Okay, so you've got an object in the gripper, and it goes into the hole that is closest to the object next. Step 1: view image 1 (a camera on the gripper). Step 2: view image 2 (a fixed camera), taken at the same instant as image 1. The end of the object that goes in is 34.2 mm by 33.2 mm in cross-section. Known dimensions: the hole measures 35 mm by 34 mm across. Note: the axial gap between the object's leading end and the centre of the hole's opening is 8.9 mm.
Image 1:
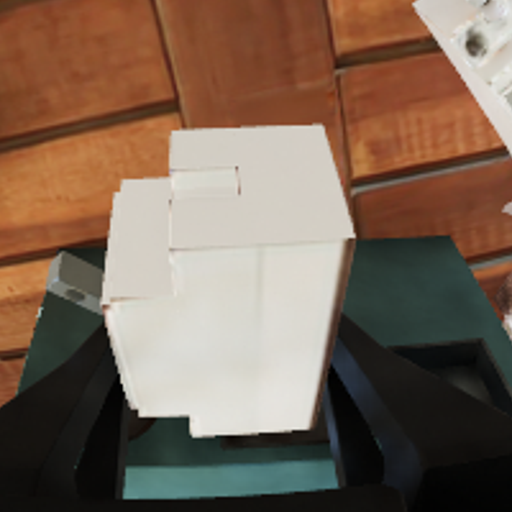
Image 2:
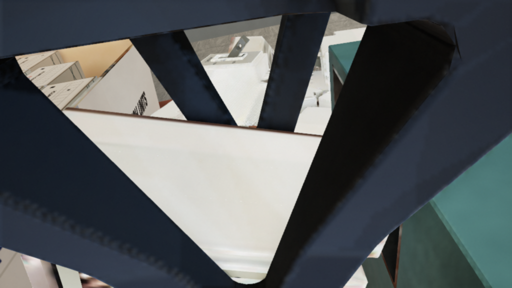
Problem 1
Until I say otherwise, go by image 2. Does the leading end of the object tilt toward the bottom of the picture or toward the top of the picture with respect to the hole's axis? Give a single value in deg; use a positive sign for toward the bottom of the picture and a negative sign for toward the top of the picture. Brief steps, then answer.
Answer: Leading end at [356, 222]
50 mm back along its center line: [170, 208]
If it were straight, that would be at [178, 242]
The difference has a component of 33.8 px toward the top of the picture
At about 3.75 px/mm, that's 33.8 / 3.75 = 9.0 mm
Its back end leans asin(9.0 / 50) = 10° that way, so its leading end points toward the bottom of the picture
=> 10

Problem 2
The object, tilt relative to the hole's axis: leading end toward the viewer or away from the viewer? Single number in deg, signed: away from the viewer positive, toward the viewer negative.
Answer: 12

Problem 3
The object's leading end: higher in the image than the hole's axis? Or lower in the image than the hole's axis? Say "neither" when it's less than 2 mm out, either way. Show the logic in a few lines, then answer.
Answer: Leading end at [356, 222], hole at [379, 200]
Gap along the axis ≈ 8.9 mm
Pushed straight in, it lands at [390, 219]
Its miss has a component of 20.1 px toward the bottom of the picture
Scale that way ≈ 3.63 px/mm
Offset = 20.1 / 3.63 = 5.5 mm
=> lower

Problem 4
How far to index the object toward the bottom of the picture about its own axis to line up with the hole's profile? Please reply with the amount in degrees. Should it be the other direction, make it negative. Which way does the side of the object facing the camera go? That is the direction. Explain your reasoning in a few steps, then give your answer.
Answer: Across its leading end, its midline runs from [341, 265] to [375, 171]
Matched to the hole, that would run from [341, 265] to [375, 171]
So it's rolled about 0°
=> 0

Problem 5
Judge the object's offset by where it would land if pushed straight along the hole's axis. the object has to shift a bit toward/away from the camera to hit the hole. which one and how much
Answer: away, 8.3 mm
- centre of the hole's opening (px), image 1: [281, 397]
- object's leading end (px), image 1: [249, 381]
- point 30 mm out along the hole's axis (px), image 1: [287, 320]
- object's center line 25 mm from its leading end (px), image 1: [250, 334]
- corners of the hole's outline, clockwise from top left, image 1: [222, 359], [328, 354], [348, 437], [227, 444]
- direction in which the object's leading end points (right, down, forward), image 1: [0.03, 0.74, 0.68]
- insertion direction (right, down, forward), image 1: [0.01, 0.89, 0.45]
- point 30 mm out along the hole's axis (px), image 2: [278, 211]
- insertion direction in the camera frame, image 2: [0.99, -0.13, -0.09]
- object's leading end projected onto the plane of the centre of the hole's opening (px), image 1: [248, 402]

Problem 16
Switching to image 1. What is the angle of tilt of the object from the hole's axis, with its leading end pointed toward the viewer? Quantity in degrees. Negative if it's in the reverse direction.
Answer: -16
